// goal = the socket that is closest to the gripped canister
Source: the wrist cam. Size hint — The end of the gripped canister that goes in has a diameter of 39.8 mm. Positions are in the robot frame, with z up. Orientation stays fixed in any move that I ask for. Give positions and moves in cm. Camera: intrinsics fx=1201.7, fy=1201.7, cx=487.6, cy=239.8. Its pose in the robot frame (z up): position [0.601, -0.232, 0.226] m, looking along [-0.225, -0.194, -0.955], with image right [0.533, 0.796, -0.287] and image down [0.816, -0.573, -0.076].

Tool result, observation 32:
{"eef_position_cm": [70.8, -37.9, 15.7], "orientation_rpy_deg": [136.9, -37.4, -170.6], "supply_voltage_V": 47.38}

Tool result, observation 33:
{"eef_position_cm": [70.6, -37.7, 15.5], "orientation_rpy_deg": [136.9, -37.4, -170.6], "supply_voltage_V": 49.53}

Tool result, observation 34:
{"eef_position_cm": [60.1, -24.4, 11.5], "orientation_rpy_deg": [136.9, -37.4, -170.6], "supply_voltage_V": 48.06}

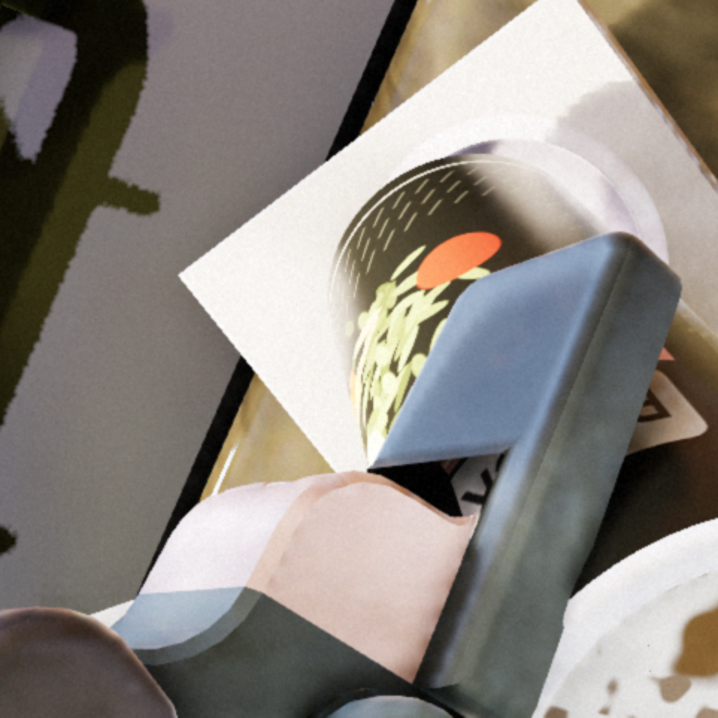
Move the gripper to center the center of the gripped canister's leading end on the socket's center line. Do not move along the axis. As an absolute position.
[60.5, -24.1, 11.4]
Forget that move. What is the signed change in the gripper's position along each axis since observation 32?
[-10.7, 13.5, -4.2]
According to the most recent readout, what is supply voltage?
48.06 V
